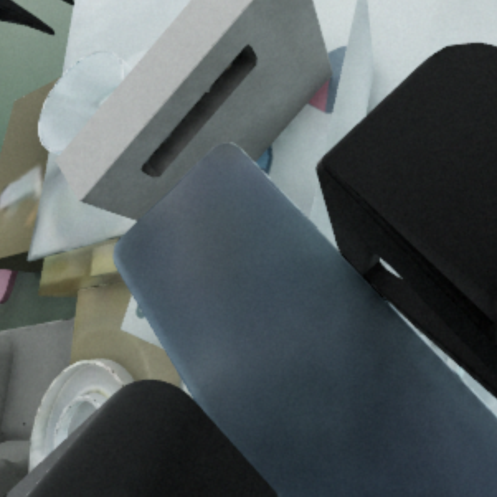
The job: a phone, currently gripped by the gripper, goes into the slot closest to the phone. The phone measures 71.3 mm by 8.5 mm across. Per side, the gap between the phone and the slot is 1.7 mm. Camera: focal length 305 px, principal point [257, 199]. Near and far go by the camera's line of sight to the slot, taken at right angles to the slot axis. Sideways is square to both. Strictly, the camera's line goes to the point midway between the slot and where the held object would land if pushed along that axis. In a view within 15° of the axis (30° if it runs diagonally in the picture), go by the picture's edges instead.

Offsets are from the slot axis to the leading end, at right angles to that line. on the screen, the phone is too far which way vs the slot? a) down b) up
a

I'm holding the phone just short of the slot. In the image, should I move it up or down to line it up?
up

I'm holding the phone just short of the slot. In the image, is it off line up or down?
down

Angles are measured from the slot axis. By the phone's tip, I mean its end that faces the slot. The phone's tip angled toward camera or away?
toward

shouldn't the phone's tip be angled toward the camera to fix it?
no

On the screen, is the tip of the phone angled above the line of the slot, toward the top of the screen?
Yes

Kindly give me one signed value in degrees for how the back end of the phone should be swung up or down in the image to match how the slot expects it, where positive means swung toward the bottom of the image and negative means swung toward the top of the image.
-4.5°
